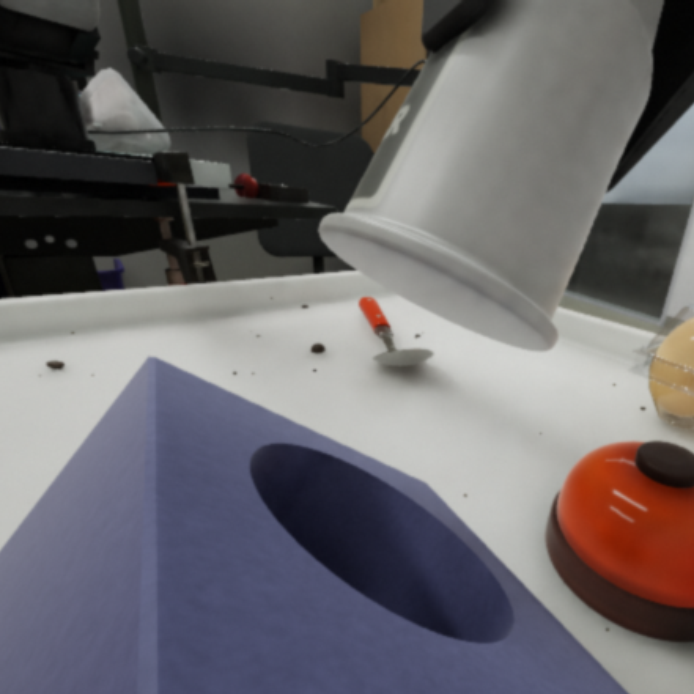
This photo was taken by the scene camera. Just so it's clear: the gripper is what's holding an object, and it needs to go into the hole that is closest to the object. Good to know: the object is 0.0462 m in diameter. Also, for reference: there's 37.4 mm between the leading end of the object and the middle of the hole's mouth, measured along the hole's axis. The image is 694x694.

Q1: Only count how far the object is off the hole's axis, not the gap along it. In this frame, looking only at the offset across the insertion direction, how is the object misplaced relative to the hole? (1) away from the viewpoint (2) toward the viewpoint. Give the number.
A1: 1
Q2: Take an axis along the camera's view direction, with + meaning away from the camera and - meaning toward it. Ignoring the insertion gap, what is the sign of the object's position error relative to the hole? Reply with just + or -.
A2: +
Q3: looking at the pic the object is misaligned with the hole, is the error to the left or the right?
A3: to the left
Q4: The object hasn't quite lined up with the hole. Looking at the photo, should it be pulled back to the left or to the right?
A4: It should be pulled back to the right.
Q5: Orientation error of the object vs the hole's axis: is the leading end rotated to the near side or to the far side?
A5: far side
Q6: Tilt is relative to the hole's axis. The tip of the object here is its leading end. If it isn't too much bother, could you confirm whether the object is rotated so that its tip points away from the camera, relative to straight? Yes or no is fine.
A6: Yes
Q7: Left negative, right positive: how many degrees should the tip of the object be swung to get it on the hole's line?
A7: -9°
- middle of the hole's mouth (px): [390, 527]
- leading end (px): [437, 300]
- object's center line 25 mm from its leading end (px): [494, 179]
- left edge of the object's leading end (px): [321, 243]
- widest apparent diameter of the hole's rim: 313 px
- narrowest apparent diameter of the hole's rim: 106 px
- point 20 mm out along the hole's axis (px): [457, 429]
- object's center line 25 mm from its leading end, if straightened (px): [512, 193]
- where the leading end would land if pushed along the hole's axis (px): [317, 470]
